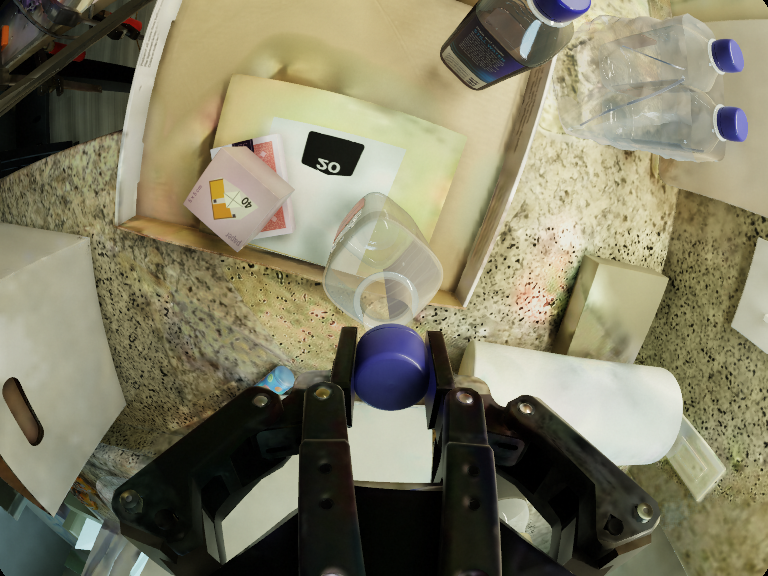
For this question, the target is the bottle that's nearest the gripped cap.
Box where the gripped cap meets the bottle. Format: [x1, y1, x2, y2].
[320, 270, 450, 400]
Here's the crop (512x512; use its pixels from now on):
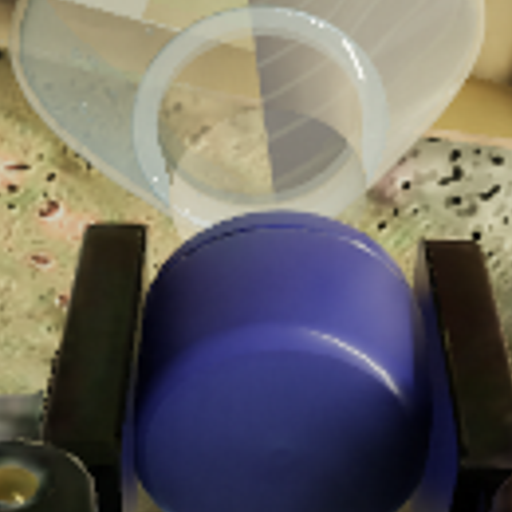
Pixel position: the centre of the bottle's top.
(269, 199)
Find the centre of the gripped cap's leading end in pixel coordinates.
(279, 323)
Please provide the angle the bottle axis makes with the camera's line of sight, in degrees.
30 deg
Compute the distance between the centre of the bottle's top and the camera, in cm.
15.0 cm
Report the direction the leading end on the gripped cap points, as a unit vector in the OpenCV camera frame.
[0.01, -0.41, 0.91]
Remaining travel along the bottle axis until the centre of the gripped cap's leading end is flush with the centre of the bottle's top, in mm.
17 mm
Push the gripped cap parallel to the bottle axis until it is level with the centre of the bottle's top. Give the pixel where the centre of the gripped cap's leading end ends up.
(269, 238)
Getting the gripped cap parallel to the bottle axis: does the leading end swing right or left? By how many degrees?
Left, 4 deg
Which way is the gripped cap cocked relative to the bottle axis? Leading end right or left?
Right
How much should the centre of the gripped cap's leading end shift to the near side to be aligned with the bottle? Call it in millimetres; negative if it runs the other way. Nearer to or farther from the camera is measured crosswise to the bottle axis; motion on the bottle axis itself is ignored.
5
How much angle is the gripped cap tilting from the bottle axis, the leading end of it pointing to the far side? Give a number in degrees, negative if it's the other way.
1
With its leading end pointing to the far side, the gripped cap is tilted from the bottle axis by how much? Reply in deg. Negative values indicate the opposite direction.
1
